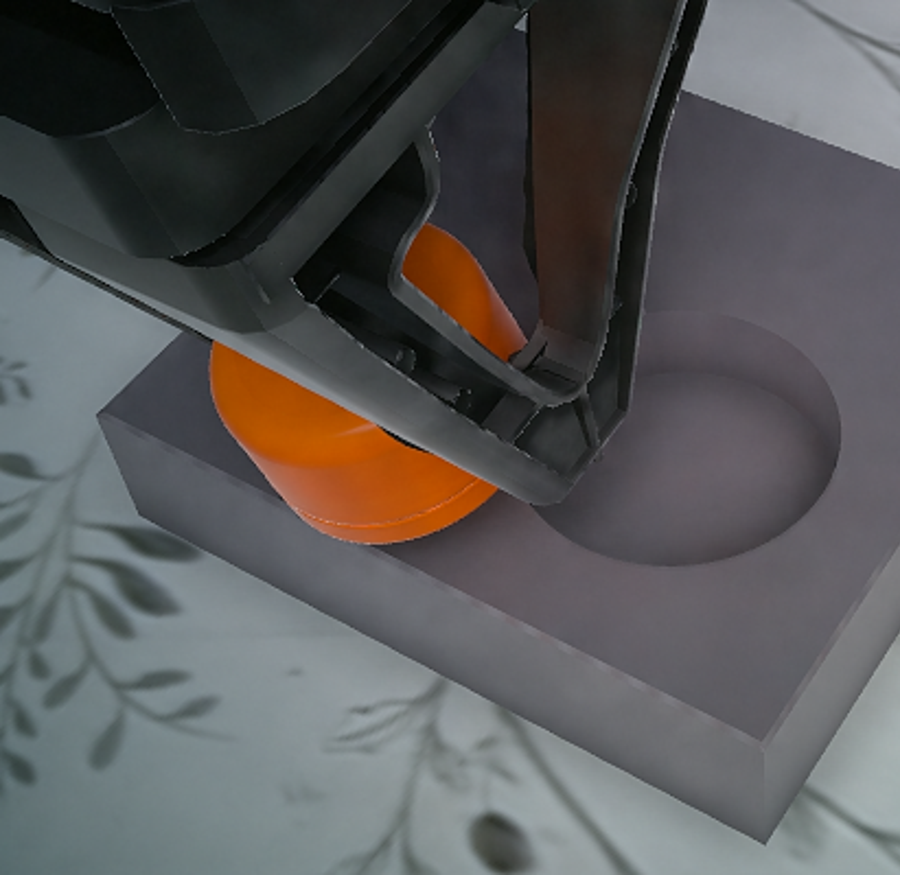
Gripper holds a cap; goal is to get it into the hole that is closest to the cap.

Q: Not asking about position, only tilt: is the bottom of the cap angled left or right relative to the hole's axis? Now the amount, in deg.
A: right, 13.6°

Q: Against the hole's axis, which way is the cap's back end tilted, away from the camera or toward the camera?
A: toward

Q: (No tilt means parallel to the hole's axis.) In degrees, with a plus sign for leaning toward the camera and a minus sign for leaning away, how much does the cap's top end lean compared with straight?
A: +4.8°
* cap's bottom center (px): (407, 419)
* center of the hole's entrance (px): (675, 431)
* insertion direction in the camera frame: [0.03, 0.64, 0.77]
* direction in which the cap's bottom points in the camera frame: [0.25, 0.52, 0.82]
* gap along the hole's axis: 6.4 mm
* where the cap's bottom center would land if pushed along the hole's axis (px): (416, 457)
